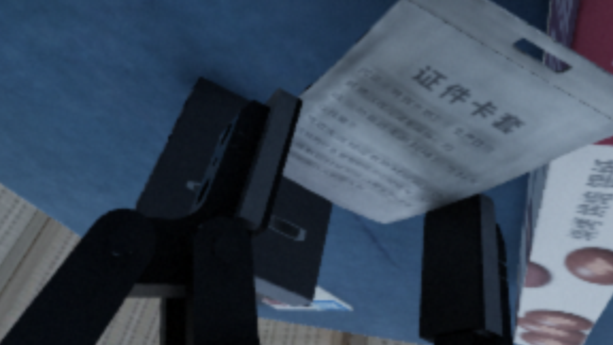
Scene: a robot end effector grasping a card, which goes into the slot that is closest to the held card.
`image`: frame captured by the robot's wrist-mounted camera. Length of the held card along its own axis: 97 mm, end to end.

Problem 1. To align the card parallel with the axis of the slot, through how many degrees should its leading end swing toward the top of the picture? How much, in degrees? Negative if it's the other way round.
-1
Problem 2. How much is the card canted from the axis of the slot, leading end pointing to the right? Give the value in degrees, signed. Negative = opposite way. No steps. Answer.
0
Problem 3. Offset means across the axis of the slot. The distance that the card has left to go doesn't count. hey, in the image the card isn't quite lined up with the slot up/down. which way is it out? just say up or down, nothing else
down
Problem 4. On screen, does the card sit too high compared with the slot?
No
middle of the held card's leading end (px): [316, 191]
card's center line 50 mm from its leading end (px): [405, 135]
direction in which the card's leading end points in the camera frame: [-0.42, 0.51, 0.76]
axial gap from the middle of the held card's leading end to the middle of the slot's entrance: 87.7 mm
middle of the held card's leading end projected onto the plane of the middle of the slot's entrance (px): [230, 247]
